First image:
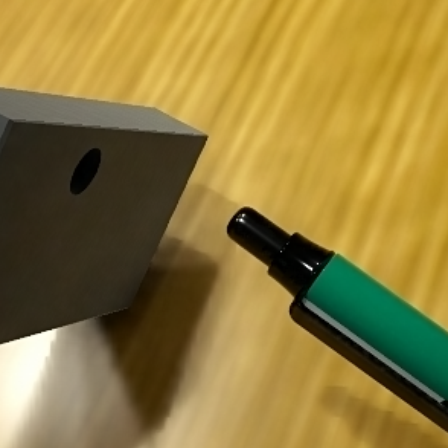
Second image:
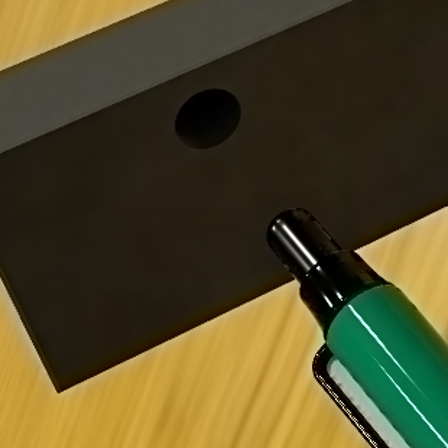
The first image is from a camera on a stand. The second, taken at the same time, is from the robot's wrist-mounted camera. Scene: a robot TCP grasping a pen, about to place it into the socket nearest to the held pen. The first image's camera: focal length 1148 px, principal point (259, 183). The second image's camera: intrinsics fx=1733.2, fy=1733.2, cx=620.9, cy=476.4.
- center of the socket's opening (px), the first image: (85, 171)
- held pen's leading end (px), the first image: (233, 217)
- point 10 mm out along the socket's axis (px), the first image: (130, 195)
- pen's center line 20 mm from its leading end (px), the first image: (326, 284)
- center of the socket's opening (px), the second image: (208, 119)
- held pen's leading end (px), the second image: (283, 222)
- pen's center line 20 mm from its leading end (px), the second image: (373, 328)
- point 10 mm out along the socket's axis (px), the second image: (239, 160)
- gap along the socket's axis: 30 mm
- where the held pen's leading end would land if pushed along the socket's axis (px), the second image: (185, 92)
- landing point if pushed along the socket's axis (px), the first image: (93, 143)

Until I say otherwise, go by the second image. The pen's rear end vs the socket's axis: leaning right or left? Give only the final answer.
right

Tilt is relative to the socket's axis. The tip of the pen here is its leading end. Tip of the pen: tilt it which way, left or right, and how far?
2.5° to the right

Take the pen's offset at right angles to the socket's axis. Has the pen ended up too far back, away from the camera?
No

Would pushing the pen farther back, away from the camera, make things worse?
No

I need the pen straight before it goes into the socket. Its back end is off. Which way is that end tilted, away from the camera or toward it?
Away from the camera.

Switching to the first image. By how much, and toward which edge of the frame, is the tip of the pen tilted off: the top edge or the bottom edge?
7.5° toward the top edge
